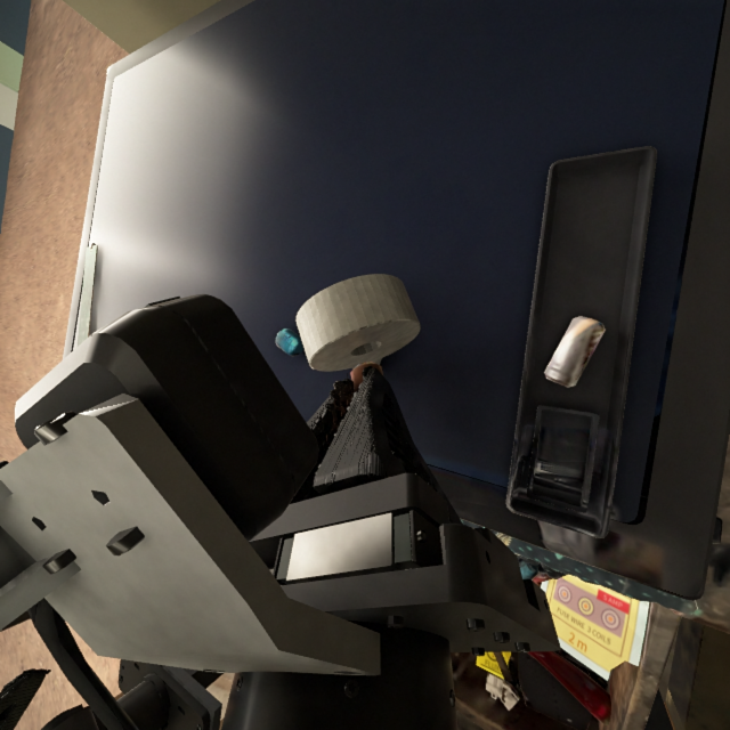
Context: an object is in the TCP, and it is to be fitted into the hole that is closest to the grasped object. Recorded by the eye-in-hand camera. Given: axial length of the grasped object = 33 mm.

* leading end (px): (365, 366)
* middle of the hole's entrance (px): (366, 348)
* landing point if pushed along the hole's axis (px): (358, 348)

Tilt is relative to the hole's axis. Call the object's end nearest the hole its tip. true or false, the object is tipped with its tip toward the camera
false

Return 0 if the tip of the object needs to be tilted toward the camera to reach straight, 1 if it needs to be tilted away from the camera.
0

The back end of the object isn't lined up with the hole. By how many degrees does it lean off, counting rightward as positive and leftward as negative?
-6°

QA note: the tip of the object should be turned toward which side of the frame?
Left

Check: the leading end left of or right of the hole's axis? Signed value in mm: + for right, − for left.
-3.6

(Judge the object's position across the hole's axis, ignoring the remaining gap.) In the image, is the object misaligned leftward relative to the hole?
Yes

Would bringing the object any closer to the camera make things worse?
Yes

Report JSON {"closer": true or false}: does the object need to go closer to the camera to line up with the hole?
{"closer": false}
